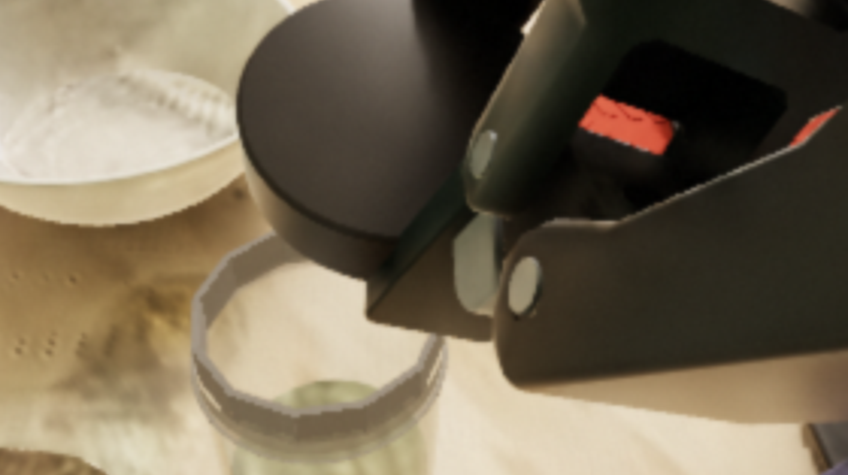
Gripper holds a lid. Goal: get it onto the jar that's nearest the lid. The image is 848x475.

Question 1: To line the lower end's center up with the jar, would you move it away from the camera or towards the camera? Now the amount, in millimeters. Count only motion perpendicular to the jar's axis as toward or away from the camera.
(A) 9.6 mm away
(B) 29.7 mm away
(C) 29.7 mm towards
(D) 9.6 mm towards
D

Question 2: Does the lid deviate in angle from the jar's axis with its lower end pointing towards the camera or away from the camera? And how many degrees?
13° away

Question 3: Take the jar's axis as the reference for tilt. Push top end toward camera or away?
away

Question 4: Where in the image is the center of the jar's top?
(318, 307)

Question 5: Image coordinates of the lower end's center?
(403, 150)

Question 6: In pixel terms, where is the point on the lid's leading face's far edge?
(397, 38)

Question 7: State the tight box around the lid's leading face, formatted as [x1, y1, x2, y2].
[243, 38, 554, 287]

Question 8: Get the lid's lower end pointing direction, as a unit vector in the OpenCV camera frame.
[-0.12, 0.52, 0.84]

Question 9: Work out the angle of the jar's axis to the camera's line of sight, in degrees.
40

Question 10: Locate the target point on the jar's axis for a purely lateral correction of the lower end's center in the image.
(308, 192)

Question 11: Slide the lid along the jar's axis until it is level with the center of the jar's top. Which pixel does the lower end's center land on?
(400, 265)
